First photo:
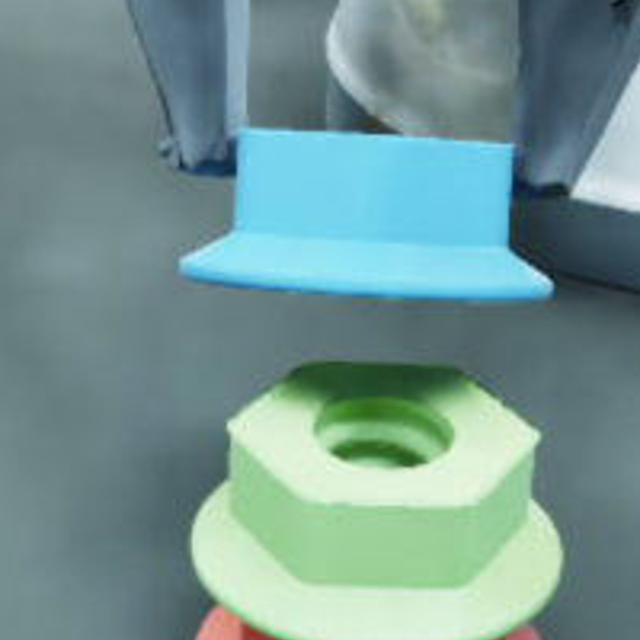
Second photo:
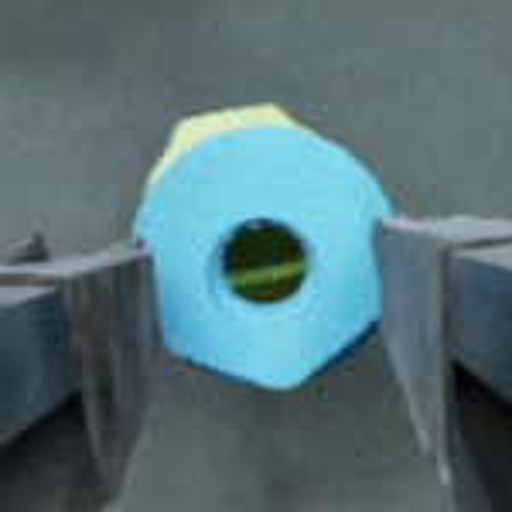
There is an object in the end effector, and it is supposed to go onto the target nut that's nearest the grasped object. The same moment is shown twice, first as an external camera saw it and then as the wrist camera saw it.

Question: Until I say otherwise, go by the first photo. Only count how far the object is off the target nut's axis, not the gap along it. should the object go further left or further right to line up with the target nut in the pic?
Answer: further right
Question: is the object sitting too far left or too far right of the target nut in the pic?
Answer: too far left
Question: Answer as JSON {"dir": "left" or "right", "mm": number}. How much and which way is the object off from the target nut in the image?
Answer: {"dir": "left", "mm": 2}
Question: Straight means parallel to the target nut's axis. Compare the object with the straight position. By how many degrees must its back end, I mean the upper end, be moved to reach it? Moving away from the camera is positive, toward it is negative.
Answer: -23°
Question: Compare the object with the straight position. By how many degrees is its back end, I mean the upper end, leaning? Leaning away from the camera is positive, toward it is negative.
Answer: +23°
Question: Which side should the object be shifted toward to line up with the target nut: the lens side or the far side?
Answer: the lens side
